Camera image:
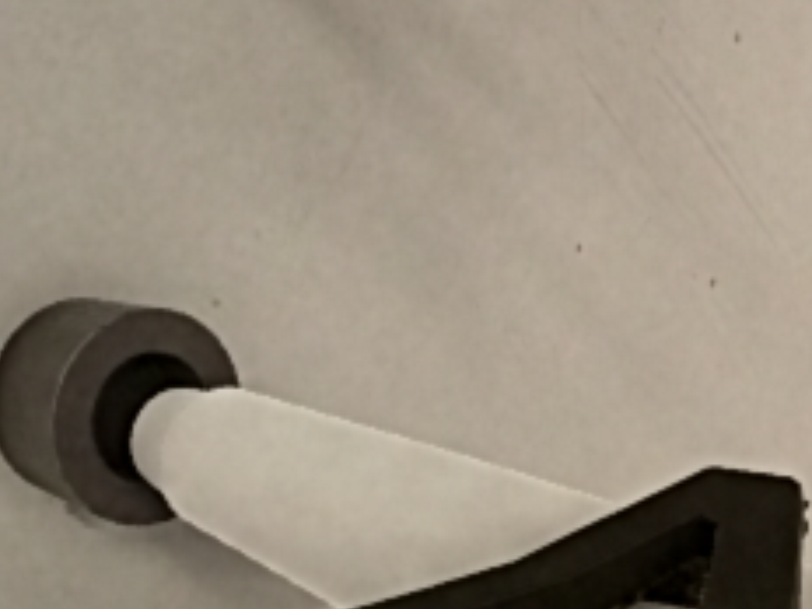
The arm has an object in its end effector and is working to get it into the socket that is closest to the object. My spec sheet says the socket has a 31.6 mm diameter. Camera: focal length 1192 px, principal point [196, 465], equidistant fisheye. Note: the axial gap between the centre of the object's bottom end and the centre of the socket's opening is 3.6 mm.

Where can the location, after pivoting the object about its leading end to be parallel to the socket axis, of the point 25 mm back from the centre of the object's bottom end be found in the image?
[235, 456]
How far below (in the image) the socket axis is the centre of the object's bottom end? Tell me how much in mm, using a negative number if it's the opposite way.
2.7
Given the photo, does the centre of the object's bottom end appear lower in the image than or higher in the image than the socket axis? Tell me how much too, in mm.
2.7 mm lower
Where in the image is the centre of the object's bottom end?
[175, 438]
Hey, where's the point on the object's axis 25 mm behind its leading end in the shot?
[227, 460]
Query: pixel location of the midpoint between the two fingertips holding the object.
[776, 608]
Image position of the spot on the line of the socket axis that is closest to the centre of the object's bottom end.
[159, 420]
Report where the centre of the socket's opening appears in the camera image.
[151, 418]
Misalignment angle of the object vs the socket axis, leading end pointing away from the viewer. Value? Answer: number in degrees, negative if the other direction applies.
4
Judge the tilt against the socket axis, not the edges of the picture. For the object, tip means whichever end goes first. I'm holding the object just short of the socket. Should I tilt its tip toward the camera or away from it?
Toward the camera.
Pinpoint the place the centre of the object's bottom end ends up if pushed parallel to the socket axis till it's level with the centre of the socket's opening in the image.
[167, 435]
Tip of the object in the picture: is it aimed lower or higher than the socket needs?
higher
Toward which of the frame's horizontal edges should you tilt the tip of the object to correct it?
Toward the bottom edge
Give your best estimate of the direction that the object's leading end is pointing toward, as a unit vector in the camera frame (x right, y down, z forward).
[-0.47, -0.21, 0.86]
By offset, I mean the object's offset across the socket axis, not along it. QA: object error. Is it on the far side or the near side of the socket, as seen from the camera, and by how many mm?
Far side, 5.6 mm
